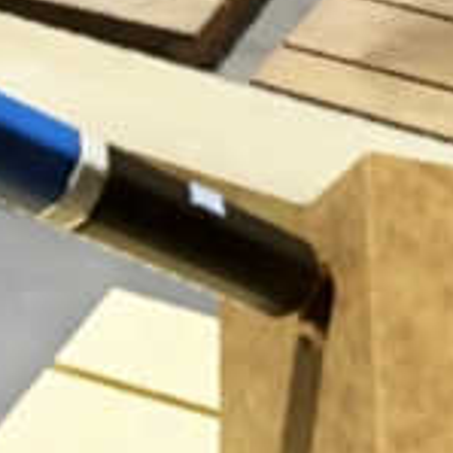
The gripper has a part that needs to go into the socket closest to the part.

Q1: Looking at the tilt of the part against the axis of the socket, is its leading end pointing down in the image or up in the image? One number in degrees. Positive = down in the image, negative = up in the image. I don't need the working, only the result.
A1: 15.5
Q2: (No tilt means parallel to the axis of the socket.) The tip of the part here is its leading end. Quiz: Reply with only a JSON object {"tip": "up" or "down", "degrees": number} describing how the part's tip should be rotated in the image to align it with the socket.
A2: {"tip": "up", "degrees": 15.5}
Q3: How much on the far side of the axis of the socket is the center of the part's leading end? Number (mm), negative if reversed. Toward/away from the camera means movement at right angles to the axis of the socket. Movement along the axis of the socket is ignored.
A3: 0.4
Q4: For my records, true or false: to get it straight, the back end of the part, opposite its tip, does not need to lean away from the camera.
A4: False
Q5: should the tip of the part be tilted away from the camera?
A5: no
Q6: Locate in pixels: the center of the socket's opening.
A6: (315, 306)
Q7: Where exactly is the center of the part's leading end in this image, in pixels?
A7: (305, 286)
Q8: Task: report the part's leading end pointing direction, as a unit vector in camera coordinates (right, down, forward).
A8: [0.77, 0.35, 0.54]
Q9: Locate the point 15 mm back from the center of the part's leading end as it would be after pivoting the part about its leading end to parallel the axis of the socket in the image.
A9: (149, 268)
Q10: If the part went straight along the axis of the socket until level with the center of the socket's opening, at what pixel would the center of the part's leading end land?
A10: (315, 287)
